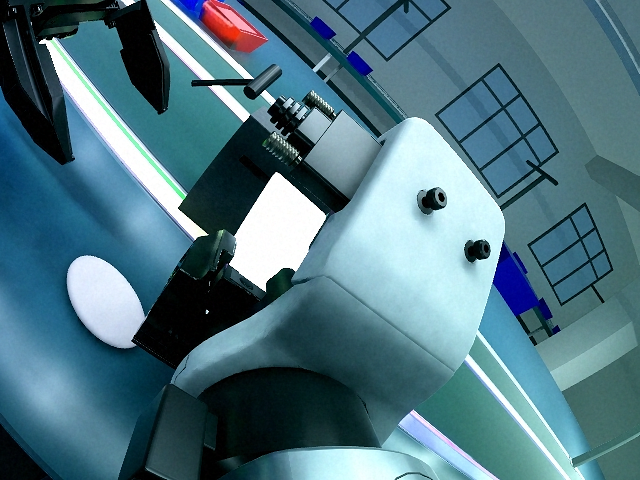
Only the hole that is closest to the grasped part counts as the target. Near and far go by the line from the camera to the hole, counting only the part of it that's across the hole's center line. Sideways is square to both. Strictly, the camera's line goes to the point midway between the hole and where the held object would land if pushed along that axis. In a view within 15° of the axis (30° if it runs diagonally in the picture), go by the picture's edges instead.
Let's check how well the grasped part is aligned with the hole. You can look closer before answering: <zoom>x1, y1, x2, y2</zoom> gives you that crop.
<zoom>190, 130, 390, 330</zoom>
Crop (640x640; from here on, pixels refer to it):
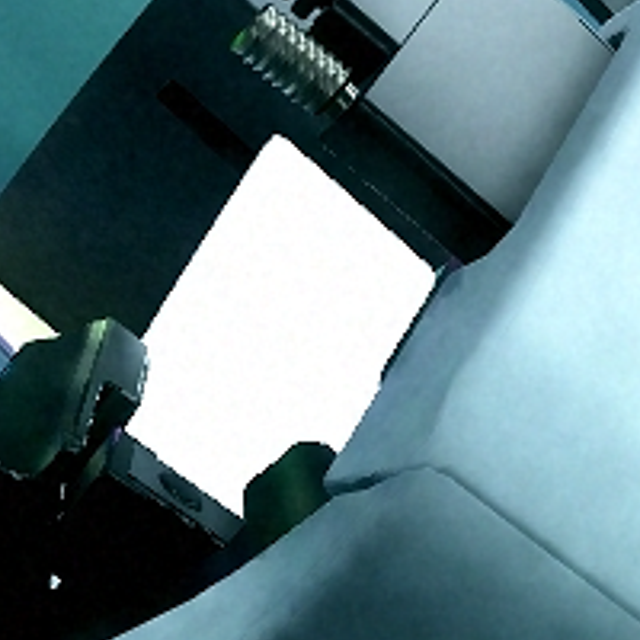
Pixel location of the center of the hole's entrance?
(243, 159)
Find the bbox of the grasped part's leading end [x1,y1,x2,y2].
[267, 133, 433, 281]
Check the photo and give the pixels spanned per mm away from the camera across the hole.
3.3
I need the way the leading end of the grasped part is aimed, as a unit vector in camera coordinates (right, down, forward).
[0.13, -0.55, 0.83]
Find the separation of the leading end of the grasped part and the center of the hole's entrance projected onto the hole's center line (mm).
7.9 mm
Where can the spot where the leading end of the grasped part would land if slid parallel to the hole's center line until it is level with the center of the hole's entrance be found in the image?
(357, 195)
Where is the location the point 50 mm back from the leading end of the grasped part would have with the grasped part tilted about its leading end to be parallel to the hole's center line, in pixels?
(310, 307)
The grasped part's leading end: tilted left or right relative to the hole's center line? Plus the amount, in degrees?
0°
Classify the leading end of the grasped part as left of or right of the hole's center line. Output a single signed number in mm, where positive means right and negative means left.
31.4
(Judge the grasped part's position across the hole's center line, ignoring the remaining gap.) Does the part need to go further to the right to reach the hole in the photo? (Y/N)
N
